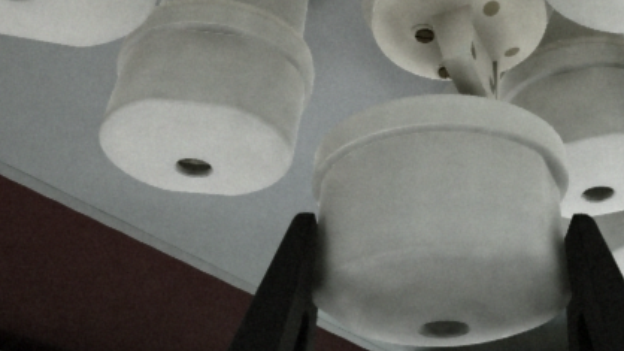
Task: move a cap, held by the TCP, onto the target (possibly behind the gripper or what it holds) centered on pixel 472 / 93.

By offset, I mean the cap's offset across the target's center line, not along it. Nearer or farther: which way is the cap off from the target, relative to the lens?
Nearer
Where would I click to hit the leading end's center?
(440,165)
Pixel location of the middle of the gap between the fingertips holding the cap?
(443,227)
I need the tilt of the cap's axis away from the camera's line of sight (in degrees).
61°
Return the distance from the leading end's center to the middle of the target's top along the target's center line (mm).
18.3 mm
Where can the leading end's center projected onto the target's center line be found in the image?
(476,166)
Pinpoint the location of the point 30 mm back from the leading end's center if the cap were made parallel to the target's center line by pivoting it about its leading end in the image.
(443,321)
